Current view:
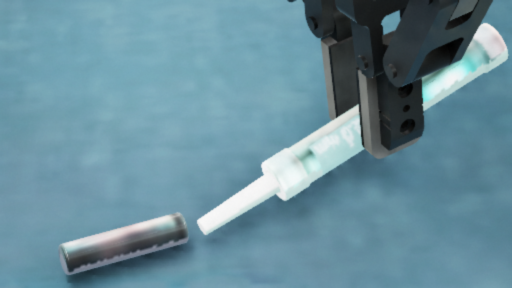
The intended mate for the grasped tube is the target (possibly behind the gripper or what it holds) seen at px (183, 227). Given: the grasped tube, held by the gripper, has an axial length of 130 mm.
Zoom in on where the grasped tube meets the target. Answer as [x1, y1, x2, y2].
[140, 158, 270, 288]
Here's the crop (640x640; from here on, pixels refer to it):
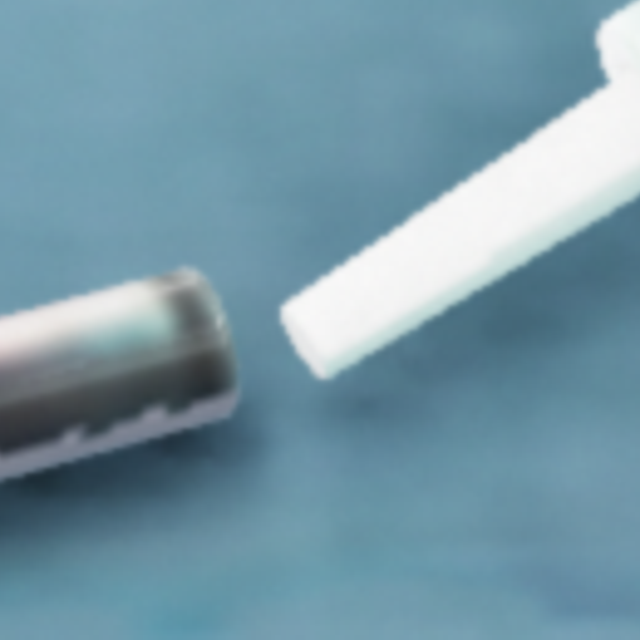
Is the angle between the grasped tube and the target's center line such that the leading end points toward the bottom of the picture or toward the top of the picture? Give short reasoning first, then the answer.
Leading end at (302, 343)
20 mm back along its center line: (534, 196)
If it were straight, that would be at (560, 272)
The difference has a component of 80.2 px toward the top of the picture
At about 13.96 px/mm, that's 80.2 / 13.96 = 5.7 mm
Its back end leans asin(5.7 / 20) = 17° that way, so its leading end points toward the bottom of the picture
So: Down
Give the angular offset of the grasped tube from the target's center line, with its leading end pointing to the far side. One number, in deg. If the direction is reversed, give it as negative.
5
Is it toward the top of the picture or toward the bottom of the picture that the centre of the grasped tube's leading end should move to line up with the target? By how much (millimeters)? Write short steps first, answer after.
Leading end at (302, 343), target at (213, 340)
Gap along the axis ≈ 5.5 mm
Pushed straight in, it lands at (231, 363)
Its miss has a component of 26.5 px toward the bottom of the picture
Scale that way ≈ 14.1 px/mm
Offset = 26.5 / 14.1 = 1.9 mm
So: Up, 1.9 mm
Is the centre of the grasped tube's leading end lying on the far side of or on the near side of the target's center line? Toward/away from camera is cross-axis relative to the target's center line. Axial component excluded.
Near side
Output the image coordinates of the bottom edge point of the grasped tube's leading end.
(325, 380)
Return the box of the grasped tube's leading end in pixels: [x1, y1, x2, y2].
[279, 307, 326, 379]
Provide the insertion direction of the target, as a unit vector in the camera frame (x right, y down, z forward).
[-0.92, 0.24, -0.32]
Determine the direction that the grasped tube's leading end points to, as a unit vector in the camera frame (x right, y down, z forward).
[-0.82, 0.51, -0.24]
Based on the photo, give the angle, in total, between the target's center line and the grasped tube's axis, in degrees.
17 degrees
